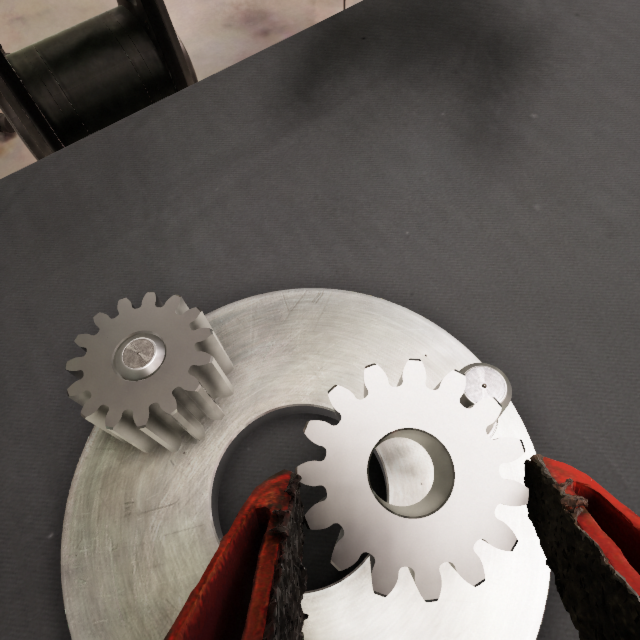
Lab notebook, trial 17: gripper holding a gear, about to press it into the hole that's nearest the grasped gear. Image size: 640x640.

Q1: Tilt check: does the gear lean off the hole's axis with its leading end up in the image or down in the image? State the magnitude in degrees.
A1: 12° up
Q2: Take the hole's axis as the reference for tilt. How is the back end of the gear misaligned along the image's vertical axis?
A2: Tilted down
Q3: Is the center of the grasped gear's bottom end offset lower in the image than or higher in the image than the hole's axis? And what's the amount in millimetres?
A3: 0.9 mm lower
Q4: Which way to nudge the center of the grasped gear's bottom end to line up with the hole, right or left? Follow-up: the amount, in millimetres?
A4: 27.3 mm left
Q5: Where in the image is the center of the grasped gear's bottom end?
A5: (400, 471)
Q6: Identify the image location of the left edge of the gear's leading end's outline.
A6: (308, 472)
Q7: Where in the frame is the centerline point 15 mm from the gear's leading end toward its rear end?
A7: (405, 471)
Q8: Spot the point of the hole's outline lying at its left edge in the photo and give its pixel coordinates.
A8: (210, 491)
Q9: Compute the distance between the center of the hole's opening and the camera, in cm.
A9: 14.8 cm
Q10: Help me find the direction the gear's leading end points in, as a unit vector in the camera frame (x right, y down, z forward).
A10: [0.08, 0.29, 0.95]
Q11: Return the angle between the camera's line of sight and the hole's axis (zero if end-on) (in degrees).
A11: 12
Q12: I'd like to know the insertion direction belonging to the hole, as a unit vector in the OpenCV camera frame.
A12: [0.09, 0.48, 0.87]
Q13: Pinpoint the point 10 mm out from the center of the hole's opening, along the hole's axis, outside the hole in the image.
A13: (293, 483)
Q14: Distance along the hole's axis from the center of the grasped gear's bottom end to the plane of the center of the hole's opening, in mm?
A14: Hard to tell when looking along the axis: roughly 15 to 31 mm. A look from the side would help.
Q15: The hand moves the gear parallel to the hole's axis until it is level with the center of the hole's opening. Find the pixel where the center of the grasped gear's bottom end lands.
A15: (395, 492)
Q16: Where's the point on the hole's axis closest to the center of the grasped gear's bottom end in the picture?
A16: (283, 469)
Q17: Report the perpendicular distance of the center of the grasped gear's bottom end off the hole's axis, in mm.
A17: 27.3
